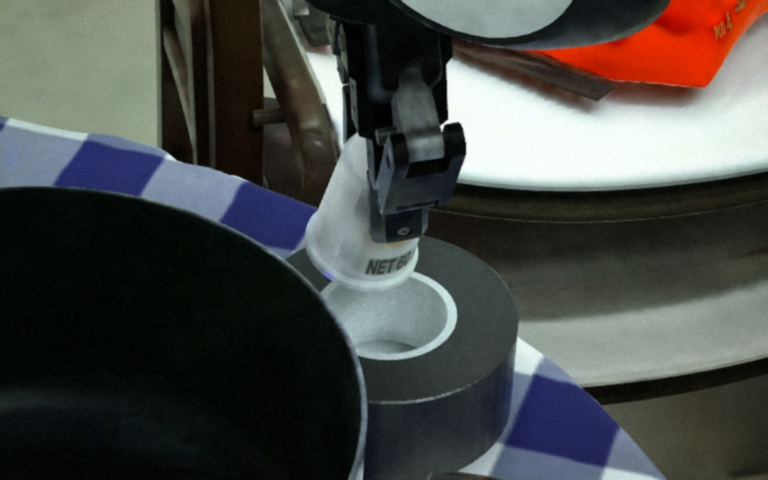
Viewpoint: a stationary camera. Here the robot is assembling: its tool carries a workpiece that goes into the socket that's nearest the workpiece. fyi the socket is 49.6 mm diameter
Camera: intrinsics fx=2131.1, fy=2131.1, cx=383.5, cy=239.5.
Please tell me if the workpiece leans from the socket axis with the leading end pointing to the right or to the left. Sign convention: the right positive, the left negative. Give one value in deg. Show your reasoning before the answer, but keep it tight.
Leading end at [360, 248]
10 mm back along its center line: [366, 231]
If it were straight, that would be at [361, 228]
The difference has a component of 5.3 px to the right
At about 2.57 px/mm, that's 5.3 / 2.57 = 2.1 mm
Its upper end leans asin(2.1 / 10) = 12° that way, so its leading end points to the left
So: -12
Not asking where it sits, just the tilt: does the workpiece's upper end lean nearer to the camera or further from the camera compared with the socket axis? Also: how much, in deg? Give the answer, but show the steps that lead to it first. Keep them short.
Leading end at [360, 248]
10 mm back along its center line: [366, 231]
If it were straight, that would be at [361, 228]
The difference has a component of 2.6 px nearer to the camera
At about 1.59 px/mm, that's 2.6 / 1.59 = 1.6 mm
Its upper end leans asin(1.6 / 10) = 9° that way, so its leading end points further from the camera
So: 9° nearer
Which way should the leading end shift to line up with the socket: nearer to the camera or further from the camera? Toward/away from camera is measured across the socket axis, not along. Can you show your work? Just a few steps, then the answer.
Leading end at [360, 248], socket at [385, 312]
Gap along the axis ≈ 28.2 mm
Pushed straight in, it lands at [358, 303]
Its miss has a component of 8.2 px further from the camera
Scale that way ≈ 1.62 px/mm
Offset = 8.2 / 1.62 = 5.1 mm
So: Nearer
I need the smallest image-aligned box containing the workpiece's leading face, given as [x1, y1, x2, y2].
[304, 204, 416, 292]
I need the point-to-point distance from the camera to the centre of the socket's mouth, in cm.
85.0 cm
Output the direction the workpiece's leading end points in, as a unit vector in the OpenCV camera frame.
[-0.23, 0.65, 0.73]
